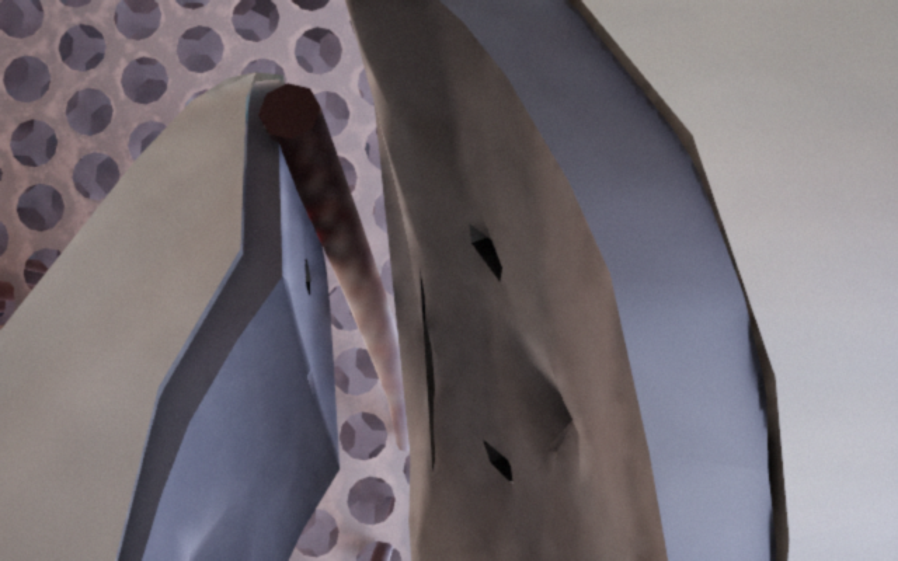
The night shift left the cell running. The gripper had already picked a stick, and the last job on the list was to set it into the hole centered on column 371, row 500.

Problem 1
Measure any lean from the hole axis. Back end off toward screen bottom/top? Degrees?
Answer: Toward screen top, 16°

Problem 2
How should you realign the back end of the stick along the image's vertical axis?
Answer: Tilt it down

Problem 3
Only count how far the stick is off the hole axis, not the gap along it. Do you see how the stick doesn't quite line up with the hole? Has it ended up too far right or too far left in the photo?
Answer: It's ended up too far right.

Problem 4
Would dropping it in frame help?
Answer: Yes

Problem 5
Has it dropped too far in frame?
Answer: No
